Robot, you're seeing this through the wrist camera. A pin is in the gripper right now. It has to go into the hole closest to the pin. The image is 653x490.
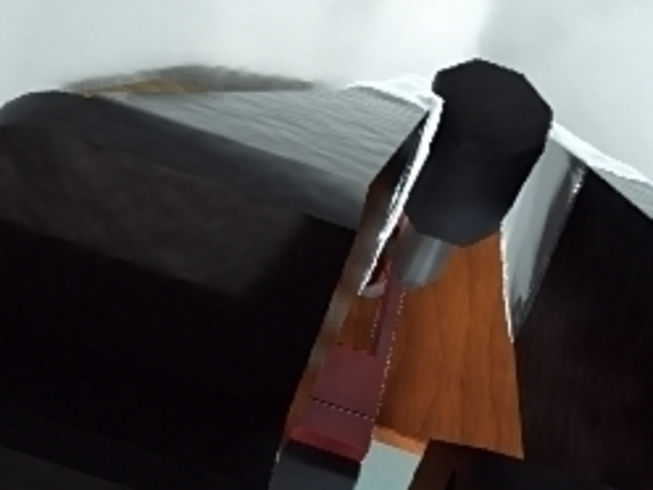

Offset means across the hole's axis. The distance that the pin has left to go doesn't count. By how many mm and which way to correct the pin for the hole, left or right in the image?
7 mm left
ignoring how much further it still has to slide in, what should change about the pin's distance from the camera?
make it farther
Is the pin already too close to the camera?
Yes
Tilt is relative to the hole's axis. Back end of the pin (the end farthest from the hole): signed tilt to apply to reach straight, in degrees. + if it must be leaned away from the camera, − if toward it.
4°
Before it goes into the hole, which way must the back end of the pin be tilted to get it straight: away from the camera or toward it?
The back end must be tilted 4° away from the camera.
